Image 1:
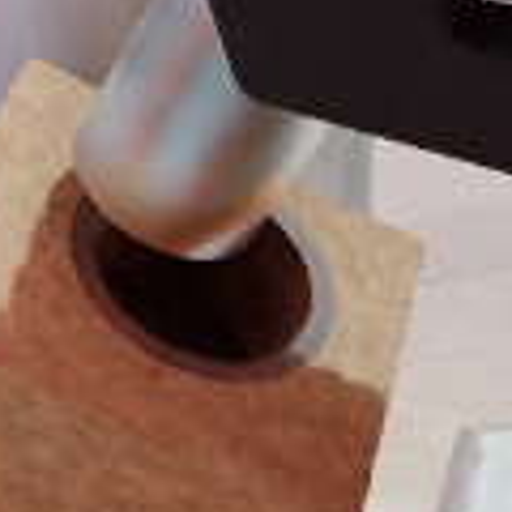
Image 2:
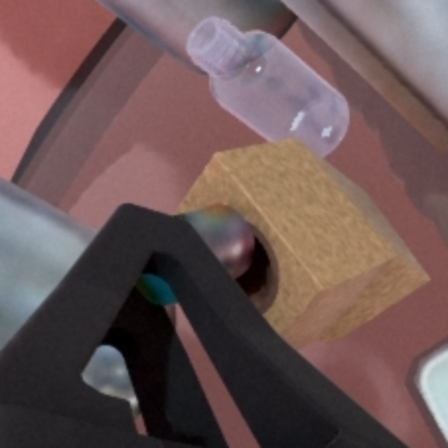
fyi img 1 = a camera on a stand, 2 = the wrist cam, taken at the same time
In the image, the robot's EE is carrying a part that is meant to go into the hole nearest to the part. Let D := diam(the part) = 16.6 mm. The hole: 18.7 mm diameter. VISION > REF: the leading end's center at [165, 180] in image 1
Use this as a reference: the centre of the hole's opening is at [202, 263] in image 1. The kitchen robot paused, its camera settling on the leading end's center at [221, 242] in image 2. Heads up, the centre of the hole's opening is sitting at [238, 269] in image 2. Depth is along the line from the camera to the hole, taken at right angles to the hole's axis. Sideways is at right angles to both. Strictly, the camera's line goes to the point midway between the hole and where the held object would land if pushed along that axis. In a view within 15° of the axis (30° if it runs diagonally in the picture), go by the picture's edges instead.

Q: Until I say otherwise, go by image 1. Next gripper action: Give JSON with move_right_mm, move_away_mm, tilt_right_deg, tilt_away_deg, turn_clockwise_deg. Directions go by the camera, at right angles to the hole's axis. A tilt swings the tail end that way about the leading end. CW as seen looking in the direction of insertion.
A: {"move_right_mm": 5.8, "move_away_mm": -3.3, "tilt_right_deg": -5, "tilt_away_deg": -6, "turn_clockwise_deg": 0}
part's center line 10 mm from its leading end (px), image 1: [220, 95]
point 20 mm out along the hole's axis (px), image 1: [298, 93]
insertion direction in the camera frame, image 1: [-0.21, 0.69, 0.69]
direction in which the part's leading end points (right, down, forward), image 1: [-0.33, 0.70, 0.63]
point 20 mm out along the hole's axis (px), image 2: [171, 291]
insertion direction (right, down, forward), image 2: [0.76, -0.03, 0.65]
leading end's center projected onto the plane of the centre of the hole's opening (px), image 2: [231, 239]
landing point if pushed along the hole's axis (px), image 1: [152, 204]
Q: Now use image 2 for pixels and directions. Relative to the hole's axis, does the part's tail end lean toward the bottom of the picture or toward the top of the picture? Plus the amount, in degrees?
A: down, 2°
